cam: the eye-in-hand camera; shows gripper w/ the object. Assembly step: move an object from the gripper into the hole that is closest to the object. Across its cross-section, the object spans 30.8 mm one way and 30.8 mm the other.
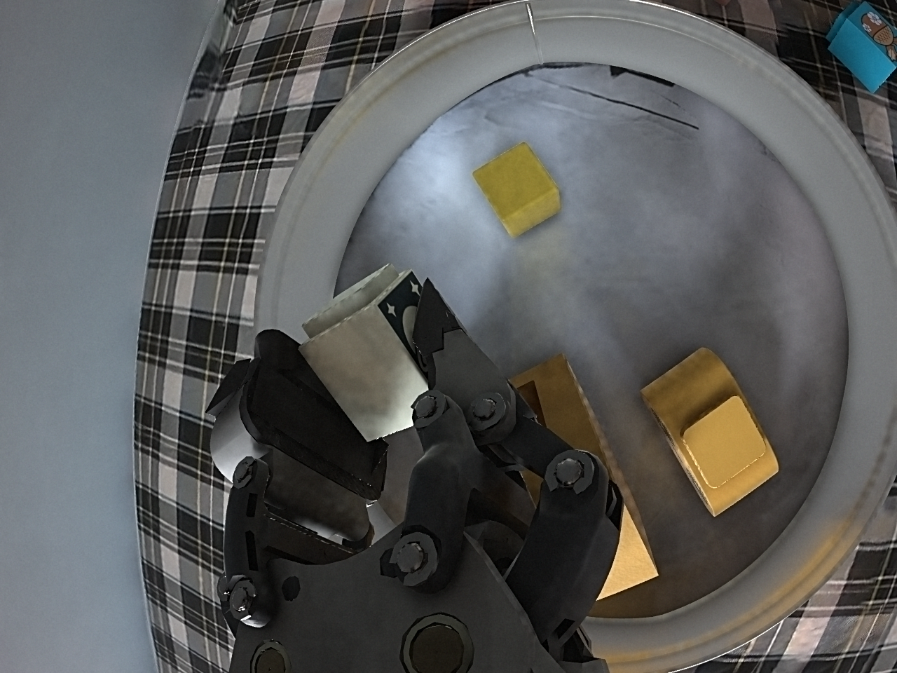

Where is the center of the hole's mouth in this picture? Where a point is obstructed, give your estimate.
(497, 425)

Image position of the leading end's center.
(420, 400)

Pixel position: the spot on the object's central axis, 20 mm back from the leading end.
(385, 350)

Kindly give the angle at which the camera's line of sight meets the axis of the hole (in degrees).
56

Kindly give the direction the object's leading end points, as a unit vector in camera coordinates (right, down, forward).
[0.52, 0.81, 0.26]

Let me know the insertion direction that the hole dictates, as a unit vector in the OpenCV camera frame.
[0.51, 0.78, 0.36]

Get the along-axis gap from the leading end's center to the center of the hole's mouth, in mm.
25

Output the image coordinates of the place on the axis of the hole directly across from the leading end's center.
(461, 371)

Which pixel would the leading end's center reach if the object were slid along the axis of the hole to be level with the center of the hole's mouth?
(459, 452)

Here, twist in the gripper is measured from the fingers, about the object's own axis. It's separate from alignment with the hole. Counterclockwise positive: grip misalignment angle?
-10°

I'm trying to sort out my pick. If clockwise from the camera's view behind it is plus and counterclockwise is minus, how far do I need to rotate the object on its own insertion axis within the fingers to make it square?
-10°

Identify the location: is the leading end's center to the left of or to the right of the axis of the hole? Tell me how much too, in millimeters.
16 mm left

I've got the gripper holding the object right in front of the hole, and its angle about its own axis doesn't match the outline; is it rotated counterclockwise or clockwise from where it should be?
It's rotated 12° clockwise from where it should be.

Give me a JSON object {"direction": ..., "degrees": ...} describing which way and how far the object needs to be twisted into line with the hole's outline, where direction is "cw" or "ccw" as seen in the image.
{"direction": "ccw", "degrees": 12}

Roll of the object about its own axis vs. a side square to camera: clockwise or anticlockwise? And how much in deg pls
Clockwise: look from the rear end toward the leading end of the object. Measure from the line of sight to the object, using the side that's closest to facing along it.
34° clockwise

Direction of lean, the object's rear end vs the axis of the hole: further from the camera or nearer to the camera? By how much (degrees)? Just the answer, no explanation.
6° further

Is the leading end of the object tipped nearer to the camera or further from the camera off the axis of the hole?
Nearer
